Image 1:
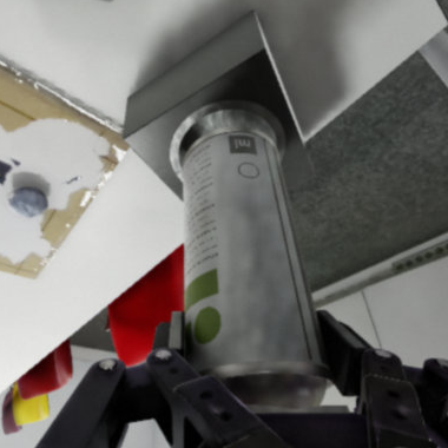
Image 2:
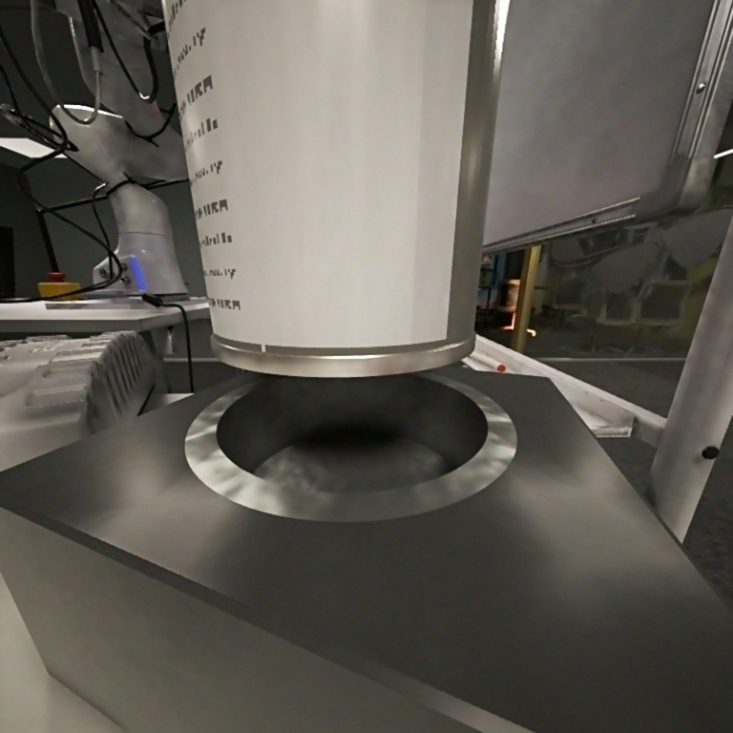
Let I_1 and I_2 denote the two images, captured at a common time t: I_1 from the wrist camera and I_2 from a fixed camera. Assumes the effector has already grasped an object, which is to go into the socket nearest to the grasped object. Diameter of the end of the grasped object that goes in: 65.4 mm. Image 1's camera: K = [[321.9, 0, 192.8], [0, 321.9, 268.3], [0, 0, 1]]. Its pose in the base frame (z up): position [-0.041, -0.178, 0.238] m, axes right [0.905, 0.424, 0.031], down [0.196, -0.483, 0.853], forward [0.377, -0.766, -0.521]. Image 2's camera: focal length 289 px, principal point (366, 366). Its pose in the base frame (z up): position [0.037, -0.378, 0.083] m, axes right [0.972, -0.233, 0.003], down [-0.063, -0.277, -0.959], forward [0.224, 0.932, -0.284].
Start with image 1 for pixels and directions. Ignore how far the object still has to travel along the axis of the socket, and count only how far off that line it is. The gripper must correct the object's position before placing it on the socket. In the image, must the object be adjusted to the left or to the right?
To the left
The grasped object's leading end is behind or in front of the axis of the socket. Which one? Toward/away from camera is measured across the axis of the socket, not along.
in front
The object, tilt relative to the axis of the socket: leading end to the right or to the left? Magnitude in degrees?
0°
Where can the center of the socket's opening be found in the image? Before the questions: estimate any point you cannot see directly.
(227, 155)
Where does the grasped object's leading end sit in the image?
(230, 169)
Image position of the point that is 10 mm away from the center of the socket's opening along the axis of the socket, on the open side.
(228, 164)
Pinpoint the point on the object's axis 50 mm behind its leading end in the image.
(237, 227)
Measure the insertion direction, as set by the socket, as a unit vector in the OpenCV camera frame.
[-0.03, -0.85, 0.52]
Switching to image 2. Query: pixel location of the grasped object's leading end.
(347, 338)
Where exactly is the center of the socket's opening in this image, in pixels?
(354, 405)
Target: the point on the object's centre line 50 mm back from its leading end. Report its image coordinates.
(342, 116)
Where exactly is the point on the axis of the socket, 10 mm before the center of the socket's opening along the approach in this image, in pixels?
(354, 371)
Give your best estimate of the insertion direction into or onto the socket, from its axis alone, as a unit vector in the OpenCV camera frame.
[0.00, 0.96, 0.28]
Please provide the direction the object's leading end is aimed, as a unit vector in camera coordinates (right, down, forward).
[0.00, 0.96, 0.29]
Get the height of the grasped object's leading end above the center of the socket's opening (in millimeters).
18.6 mm
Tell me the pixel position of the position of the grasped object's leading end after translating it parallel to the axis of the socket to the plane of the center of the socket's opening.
(348, 401)
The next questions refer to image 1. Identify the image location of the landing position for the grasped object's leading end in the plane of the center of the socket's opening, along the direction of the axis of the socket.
(227, 151)
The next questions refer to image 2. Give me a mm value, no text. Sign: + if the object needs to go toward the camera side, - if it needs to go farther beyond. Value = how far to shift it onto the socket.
2.9
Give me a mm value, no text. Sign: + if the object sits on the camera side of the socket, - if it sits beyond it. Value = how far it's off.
-2.9
